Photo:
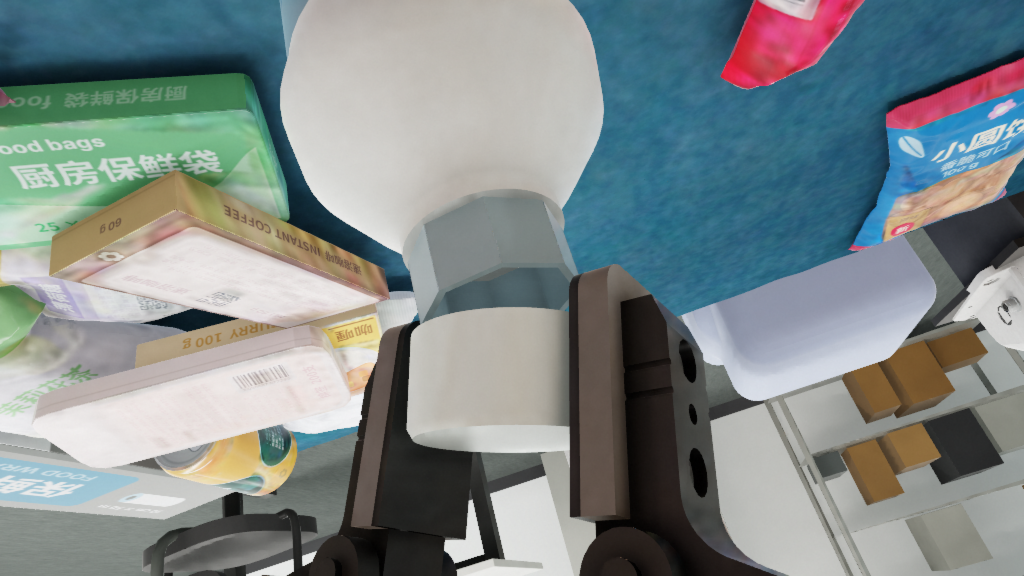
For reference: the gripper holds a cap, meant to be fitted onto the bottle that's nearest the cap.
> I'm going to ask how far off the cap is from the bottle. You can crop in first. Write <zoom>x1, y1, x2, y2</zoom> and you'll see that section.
<zoom>390, 160, 710, 480</zoom>
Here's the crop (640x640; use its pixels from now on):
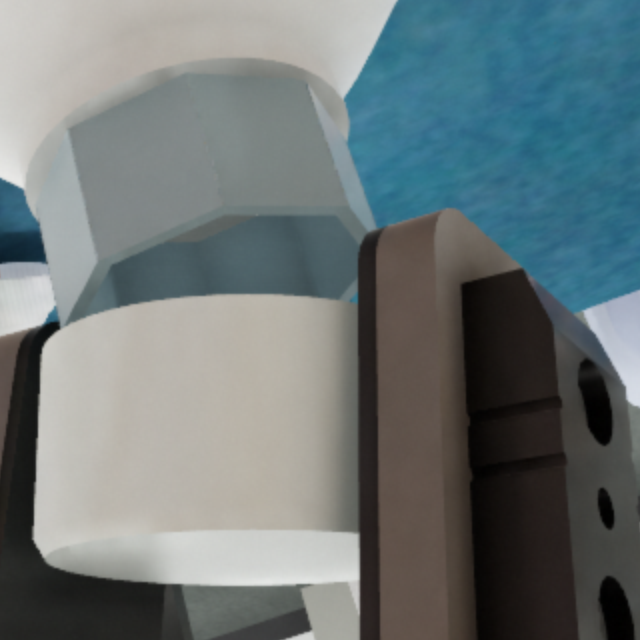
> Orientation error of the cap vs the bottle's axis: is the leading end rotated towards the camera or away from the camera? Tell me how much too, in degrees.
Towards, 7°
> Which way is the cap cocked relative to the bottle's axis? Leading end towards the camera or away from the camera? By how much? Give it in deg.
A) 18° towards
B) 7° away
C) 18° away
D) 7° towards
D
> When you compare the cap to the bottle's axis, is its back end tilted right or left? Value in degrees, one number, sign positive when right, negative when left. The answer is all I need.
-15
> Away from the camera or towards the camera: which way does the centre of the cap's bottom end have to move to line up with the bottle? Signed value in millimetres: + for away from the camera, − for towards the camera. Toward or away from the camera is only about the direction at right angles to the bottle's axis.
-0.8
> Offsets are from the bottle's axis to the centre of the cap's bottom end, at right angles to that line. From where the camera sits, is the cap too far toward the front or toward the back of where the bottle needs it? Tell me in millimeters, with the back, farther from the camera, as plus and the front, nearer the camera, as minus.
+0.8 mm
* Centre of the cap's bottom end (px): (245, 361)
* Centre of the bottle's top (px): (226, 293)
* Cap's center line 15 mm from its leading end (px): (246, 531)
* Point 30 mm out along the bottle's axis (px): (317, 616)
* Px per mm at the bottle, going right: 11.0
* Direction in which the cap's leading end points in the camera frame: [-0.01, -0.93, 0.36]
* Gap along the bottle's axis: 6.7 mm
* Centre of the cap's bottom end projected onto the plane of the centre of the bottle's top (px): (227, 297)
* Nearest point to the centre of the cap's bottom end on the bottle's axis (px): (244, 358)
